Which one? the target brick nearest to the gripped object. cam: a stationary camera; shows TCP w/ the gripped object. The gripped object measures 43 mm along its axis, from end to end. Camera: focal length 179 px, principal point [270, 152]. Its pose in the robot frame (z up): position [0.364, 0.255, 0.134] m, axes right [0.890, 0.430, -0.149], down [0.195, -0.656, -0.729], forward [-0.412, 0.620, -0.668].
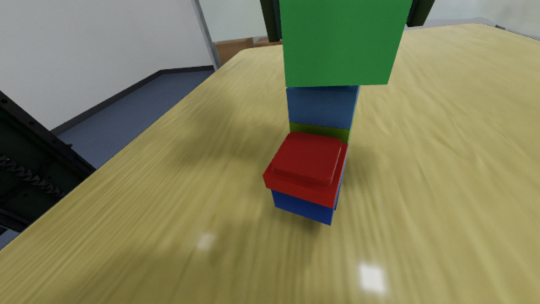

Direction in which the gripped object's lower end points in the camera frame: [0.13, 0.75, 0.65]
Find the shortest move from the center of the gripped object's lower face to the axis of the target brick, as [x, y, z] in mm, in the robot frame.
[-5.5, -17.8, 0.0]
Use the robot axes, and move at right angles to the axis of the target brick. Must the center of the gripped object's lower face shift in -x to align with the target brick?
Yes
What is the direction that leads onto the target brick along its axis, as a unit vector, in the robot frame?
[0.00, 0.00, -1.00]
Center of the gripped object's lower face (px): [333, 70]
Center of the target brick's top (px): [306, 151]
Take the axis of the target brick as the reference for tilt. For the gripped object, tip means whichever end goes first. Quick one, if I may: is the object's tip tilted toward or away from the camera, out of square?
Toward
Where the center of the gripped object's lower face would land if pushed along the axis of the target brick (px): [328, 130]
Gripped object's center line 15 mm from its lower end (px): [337, 24]
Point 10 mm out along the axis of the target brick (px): [306, 134]
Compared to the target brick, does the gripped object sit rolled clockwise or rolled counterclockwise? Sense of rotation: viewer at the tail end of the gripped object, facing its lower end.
Counterclockwise
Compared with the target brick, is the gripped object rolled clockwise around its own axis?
No
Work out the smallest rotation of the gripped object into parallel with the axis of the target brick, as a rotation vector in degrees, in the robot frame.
[2, 0, 0]
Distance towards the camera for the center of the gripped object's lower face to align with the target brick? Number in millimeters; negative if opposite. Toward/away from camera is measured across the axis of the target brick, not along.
16.0
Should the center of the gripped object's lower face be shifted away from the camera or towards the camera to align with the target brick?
Towards
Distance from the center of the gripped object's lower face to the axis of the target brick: 18.6 mm
